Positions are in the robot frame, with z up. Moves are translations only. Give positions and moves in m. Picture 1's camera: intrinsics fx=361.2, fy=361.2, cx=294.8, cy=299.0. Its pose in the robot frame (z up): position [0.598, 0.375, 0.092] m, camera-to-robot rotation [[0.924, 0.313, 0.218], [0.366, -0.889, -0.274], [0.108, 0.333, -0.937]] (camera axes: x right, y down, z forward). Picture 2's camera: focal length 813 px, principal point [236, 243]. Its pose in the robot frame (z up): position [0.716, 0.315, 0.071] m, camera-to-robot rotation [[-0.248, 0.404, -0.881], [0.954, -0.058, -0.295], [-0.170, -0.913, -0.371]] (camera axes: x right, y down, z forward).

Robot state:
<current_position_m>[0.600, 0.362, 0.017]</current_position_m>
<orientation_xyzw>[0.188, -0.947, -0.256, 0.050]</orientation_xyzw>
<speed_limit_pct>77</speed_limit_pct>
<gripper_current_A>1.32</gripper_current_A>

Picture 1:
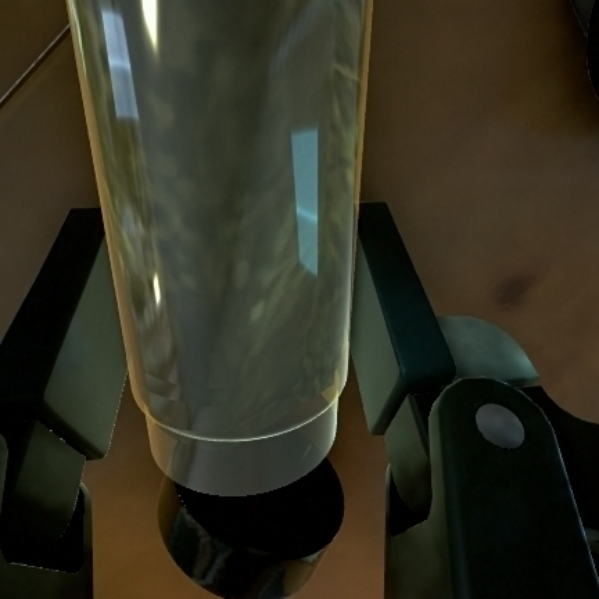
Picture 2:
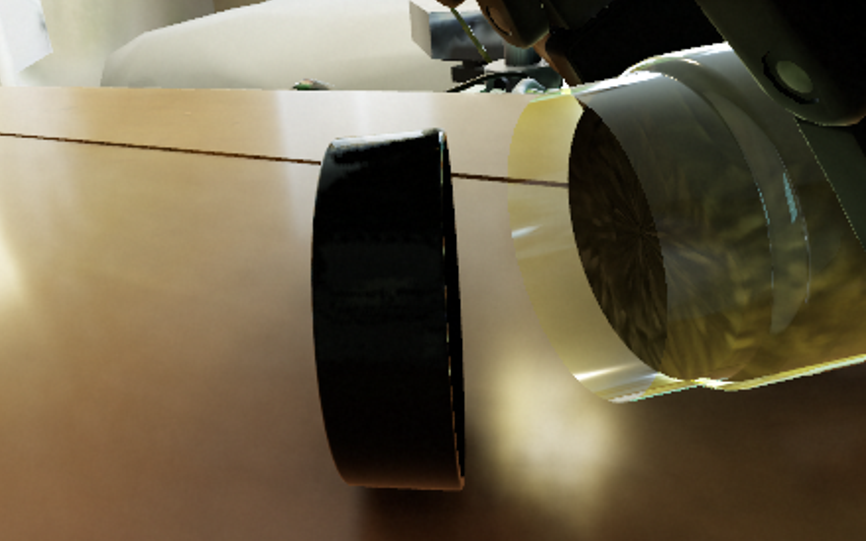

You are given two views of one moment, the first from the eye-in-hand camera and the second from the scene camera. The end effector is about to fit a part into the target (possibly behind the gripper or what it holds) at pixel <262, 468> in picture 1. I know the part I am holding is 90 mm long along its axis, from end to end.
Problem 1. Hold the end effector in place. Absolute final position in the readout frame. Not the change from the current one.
[0.600, 0.362, 0.017]
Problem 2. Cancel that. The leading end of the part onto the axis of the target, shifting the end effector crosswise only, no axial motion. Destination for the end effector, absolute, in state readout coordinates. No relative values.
[0.609, 0.362, 0.014]
